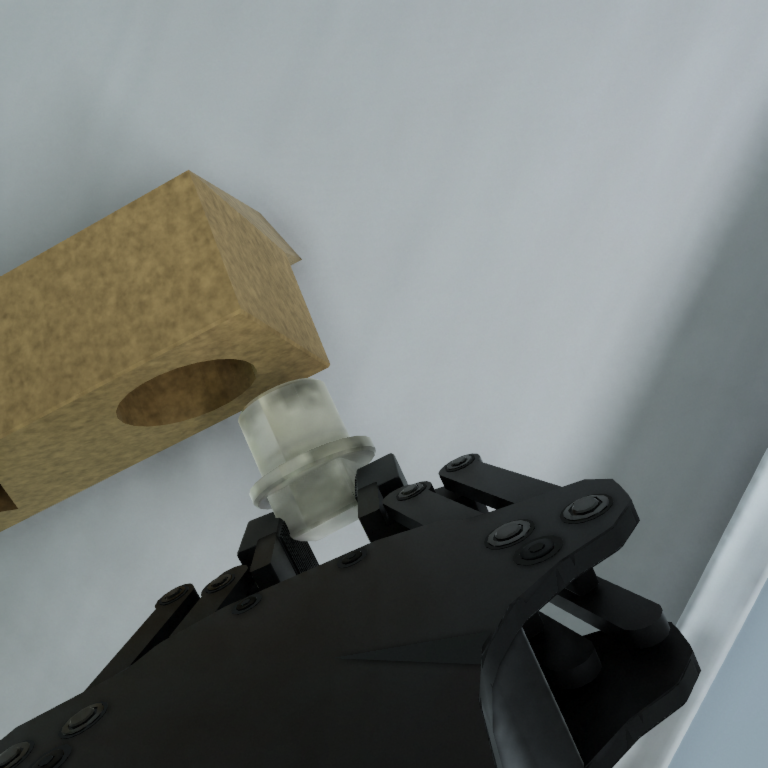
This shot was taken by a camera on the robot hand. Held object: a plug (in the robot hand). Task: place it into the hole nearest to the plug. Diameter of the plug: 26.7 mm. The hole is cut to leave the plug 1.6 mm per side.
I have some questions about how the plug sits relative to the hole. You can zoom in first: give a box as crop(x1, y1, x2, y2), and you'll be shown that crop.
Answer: crop(0, 120, 450, 570)
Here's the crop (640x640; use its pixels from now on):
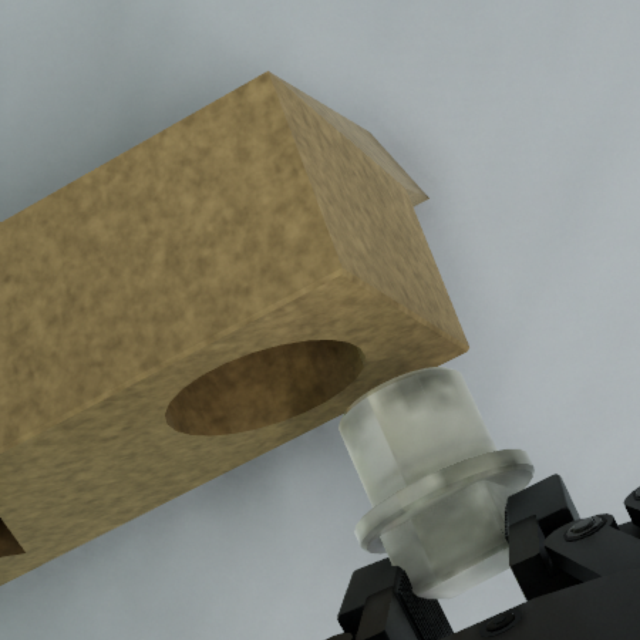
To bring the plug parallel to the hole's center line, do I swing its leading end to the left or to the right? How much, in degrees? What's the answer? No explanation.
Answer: 3 degrees right
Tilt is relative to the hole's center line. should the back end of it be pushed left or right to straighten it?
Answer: left
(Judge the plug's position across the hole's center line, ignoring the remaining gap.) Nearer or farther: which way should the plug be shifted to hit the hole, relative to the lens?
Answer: Farther
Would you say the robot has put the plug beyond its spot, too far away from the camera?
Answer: No
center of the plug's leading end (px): [398, 397]
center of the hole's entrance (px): [267, 389]
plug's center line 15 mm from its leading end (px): [440, 488]
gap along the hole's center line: 8.4 mm
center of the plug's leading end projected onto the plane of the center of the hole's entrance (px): [379, 347]
